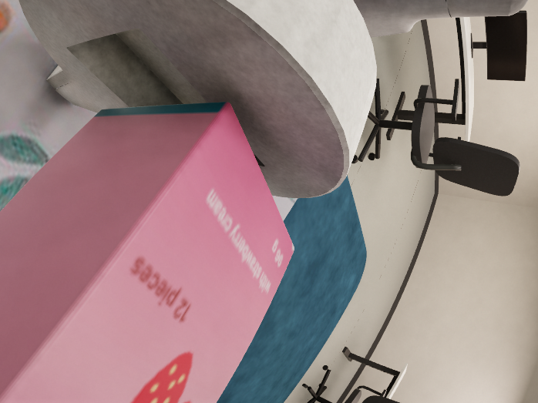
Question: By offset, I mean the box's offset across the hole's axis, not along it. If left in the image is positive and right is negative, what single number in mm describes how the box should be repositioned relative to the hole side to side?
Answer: +20.7 mm

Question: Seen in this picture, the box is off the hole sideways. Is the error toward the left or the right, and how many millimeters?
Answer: Toward the right, 20.7 mm

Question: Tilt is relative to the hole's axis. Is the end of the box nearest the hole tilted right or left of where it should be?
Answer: right

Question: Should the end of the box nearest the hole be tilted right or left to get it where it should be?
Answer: left

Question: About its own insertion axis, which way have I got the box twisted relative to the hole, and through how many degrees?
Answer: Clockwise, through 2 degrees.

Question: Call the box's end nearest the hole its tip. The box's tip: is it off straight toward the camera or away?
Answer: Away, by 19°.
